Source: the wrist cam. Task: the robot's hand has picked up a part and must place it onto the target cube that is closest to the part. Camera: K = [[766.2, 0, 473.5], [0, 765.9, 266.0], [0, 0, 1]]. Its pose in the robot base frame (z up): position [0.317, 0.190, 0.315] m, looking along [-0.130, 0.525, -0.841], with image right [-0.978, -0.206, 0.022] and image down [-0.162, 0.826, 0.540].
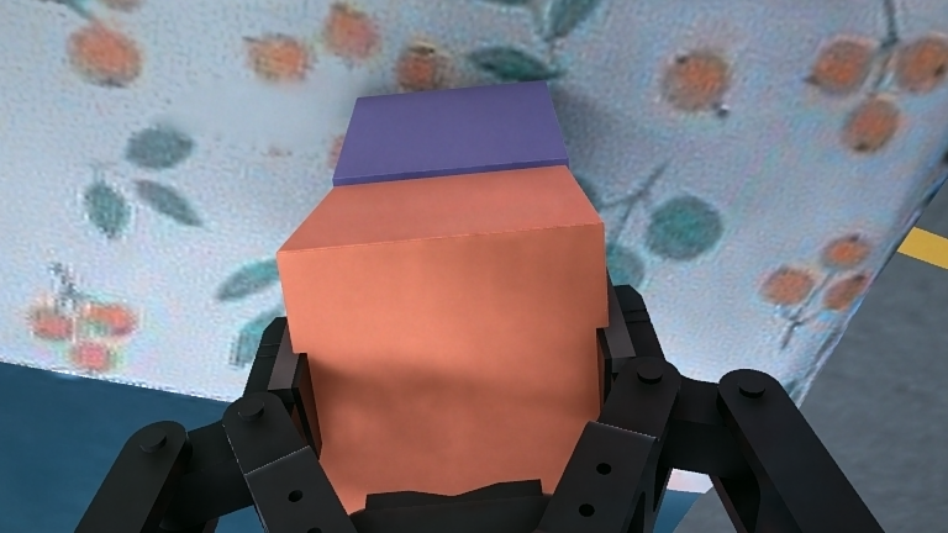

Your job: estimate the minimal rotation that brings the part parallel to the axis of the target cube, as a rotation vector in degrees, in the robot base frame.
[-15, -4, 0]
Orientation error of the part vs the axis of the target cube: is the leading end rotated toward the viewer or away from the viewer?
Away
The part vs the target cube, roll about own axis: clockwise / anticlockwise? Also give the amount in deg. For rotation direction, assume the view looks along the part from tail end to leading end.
0°
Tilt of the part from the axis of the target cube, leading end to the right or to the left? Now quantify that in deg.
Right, 1°
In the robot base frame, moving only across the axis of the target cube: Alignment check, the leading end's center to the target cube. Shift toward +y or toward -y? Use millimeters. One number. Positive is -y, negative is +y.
0.2
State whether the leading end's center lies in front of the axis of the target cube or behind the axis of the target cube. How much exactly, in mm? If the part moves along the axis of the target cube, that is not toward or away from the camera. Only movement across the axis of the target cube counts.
Behind, 0.1 mm
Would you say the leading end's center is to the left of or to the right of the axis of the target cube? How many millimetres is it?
Left, 0.2 mm
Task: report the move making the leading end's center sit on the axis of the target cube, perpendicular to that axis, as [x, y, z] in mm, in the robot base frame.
[-0.1, -0.2, 0.0]
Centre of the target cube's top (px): [461, 268]
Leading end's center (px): [460, 286]
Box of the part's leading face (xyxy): [333, 164, 579, 396]
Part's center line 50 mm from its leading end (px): [457, 350]
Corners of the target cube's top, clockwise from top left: [331, 177], [569, 156], [573, 346], [369, 362]
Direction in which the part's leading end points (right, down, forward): [0.00, -0.30, 0.95]
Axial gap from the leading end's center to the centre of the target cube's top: 10.1 mm
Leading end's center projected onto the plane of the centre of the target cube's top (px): [460, 268]
